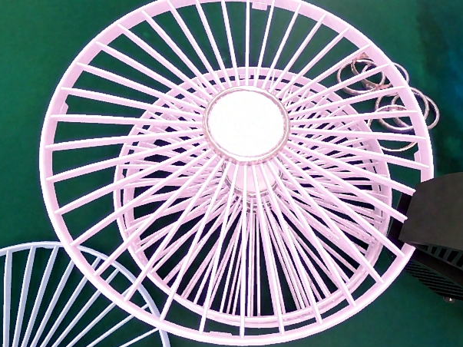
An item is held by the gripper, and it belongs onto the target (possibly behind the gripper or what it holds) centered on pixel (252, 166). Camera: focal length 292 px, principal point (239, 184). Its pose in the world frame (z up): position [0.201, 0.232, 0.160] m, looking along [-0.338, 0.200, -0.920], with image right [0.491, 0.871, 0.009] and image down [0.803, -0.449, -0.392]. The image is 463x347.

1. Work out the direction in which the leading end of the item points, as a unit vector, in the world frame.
[-0.09, -0.03, -1.00]
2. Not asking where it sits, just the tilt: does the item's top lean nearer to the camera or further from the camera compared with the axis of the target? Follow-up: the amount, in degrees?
nearer, 3°
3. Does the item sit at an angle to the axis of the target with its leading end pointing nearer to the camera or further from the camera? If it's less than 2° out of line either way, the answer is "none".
further
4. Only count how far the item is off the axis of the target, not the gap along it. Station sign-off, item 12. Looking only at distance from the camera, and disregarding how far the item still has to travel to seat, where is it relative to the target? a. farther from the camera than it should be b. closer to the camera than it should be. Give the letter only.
b
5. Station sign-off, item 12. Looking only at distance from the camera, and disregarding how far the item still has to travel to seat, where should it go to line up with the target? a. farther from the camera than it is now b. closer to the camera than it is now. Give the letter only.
a
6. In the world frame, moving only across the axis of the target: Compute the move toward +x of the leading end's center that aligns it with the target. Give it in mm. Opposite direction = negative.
-1.1
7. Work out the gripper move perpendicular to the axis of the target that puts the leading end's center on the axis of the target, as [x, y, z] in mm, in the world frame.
[-1.1, 6.6, 0.0]
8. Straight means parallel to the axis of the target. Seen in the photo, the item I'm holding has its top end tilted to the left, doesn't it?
No
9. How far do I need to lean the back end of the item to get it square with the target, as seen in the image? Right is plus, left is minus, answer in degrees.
-4°
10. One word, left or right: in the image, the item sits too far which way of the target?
left
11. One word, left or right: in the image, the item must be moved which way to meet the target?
right
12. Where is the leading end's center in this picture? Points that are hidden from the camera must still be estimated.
(243, 137)
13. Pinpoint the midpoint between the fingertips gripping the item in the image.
(405, 210)
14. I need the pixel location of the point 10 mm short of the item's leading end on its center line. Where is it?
(246, 124)
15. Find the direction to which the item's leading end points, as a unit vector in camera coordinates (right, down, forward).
[-0.08, 0.33, 0.94]
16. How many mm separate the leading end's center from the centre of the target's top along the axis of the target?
33.2 mm
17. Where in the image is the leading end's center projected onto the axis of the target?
(257, 129)
